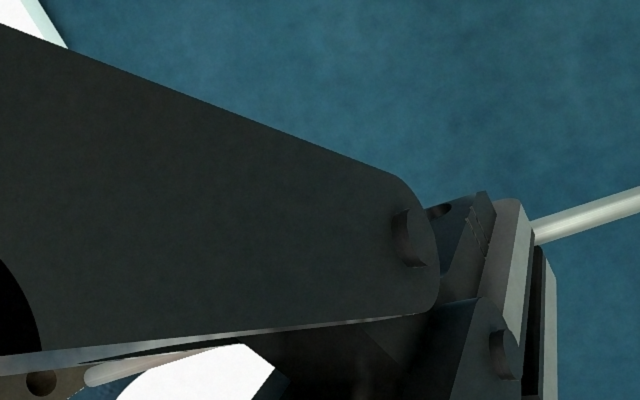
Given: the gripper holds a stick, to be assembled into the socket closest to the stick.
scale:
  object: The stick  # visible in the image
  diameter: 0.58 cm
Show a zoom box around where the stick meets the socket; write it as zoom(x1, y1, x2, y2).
zoom(0, 210, 190, 400)
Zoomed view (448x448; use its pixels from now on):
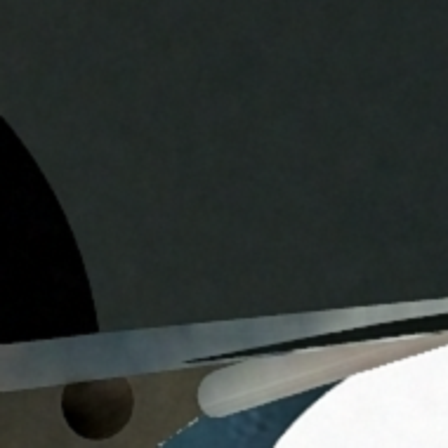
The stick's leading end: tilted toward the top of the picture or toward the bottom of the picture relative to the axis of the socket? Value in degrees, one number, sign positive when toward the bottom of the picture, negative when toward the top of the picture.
-6
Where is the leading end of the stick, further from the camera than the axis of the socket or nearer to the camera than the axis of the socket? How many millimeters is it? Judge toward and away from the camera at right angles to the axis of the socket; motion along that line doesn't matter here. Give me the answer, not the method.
Further, 4.0 mm
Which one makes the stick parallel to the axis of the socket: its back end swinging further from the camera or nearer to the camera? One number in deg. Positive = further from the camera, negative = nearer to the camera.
7
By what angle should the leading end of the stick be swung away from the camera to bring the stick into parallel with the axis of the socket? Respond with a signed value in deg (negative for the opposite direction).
-7
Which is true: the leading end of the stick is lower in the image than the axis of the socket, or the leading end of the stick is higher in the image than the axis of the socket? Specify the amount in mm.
Lower, 6.3 mm
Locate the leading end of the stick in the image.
(215, 394)
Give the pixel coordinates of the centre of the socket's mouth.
(98, 401)
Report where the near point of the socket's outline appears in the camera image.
(64, 418)
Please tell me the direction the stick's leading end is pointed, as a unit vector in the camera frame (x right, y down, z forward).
[-0.84, 0.37, 0.41]
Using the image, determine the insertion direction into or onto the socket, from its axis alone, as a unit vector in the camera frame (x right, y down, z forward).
[-0.83, 0.47, 0.29]
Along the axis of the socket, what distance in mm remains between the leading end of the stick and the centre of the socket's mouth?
14.1 mm
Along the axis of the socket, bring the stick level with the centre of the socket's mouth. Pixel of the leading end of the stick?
(143, 431)
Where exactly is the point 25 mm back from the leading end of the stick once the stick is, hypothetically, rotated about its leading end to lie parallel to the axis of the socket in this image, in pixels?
(352, 324)
